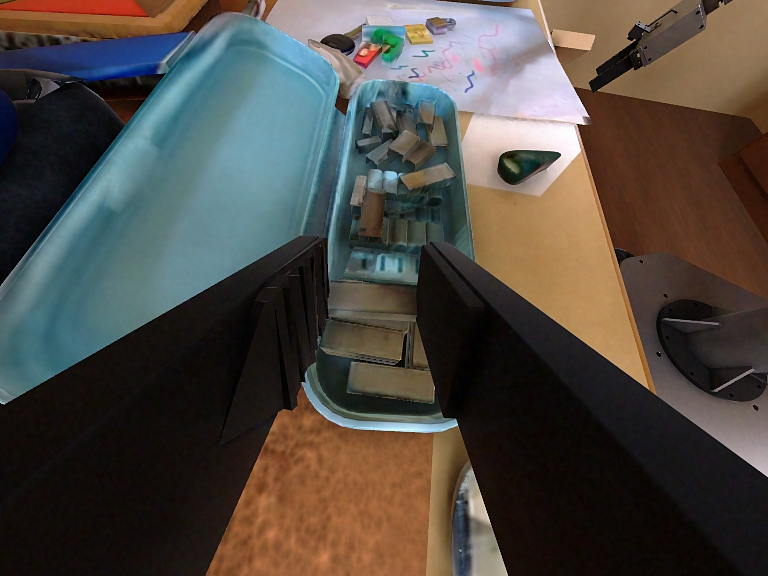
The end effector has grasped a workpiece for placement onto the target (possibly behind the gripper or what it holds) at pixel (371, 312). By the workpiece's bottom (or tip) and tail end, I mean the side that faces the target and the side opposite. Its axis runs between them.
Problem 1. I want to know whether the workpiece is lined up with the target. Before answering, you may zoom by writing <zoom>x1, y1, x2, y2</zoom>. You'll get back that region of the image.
<zoom>280, 240, 430, 390</zoom>
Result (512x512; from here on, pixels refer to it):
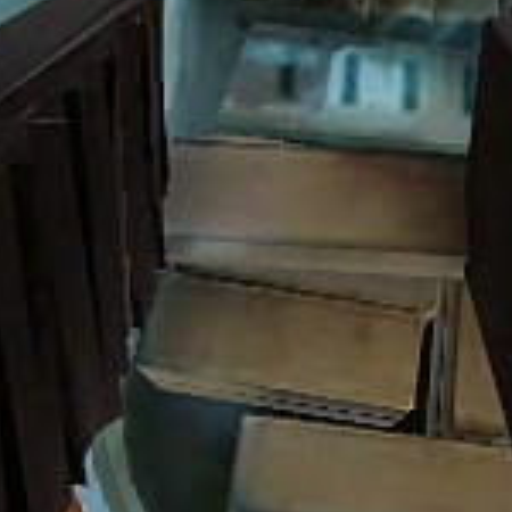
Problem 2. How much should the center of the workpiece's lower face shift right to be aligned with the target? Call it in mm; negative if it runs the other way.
-0.4
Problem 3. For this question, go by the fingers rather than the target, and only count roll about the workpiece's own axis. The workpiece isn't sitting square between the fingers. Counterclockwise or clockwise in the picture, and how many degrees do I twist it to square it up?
Counterclockwise, 2°
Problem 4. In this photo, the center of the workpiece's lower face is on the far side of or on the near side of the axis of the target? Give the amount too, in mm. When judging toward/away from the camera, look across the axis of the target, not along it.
0.4 mm to the far side
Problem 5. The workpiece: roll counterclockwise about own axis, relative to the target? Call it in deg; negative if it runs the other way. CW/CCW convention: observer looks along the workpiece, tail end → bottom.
6
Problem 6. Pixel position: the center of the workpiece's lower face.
(318, 220)
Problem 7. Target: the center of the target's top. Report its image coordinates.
(312, 246)
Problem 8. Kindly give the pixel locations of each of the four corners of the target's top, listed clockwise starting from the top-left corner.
(190, 180), (449, 224), (439, 315), (167, 269)
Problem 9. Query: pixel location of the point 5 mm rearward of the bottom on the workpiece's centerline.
(318, 201)
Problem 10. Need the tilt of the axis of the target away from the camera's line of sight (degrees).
18
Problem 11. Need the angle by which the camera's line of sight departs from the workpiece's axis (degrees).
25
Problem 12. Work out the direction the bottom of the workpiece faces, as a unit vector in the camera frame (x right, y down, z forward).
[-0.06, 0.48, 0.87]
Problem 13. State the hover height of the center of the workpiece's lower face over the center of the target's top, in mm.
8.6
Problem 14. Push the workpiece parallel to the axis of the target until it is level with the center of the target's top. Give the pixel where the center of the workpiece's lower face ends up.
(315, 243)
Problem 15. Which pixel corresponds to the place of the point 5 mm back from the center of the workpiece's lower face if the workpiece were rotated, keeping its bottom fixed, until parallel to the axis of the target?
(319, 205)
